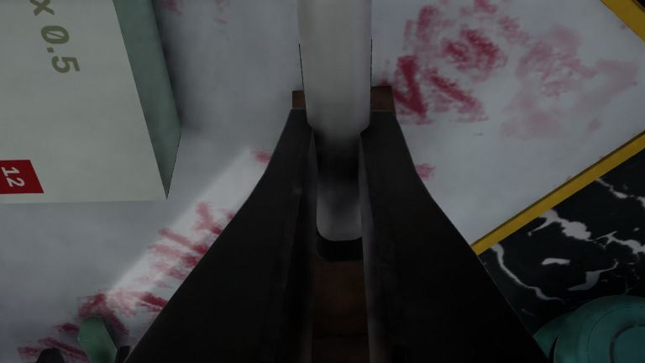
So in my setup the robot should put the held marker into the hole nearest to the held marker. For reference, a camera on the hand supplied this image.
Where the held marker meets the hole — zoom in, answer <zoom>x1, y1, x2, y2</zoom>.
<zoom>180, 0, 480, 300</zoom>
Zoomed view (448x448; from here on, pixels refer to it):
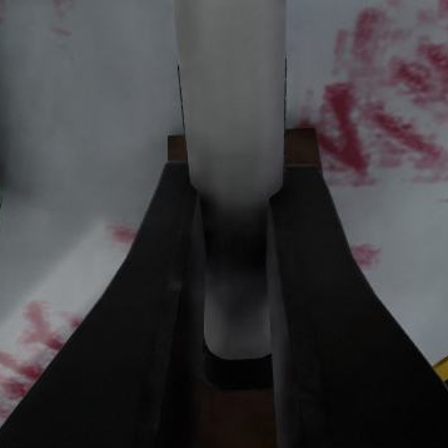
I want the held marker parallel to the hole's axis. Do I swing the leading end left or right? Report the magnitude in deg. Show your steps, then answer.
Leading end at (242, 337)
50 mm back along its center line: (235, 159)
If it were straight, that would be at (233, 105)
The difference has a component of 0.1 px right
At about 7.11 px/mm, that's 0.1 / 7.11 = 0.0 mm
Its tail end leans asin(0.0 / 50) = 0° that way
Answer: 0°
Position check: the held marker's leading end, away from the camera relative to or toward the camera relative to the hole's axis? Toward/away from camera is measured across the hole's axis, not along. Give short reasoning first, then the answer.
Leading end at (242, 337), hole at (244, 364)
Gap along the axis ≈ 1.2 mm
Pushed straight in, it lands at (242, 341)
Its miss has a component of 23.1 px away from the camera
Scale that way ≈ 4.38 px/mm
Offset = 23.1 / 4.38 = 5.3 mm
Answer: away
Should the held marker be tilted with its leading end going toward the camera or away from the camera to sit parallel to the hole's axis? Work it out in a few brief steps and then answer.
If it were straight, the held marker would be seen about 42° from end-on
It's seen about 29° from end-on
Its tail end leans 42 - 29 = 13° toward the camera, so its leading end points away from the camera
Answer: toward
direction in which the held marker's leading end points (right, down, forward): [0.04, 0.54, 0.84]
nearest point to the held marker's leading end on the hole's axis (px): (244, 360)
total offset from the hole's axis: 5.3 mm
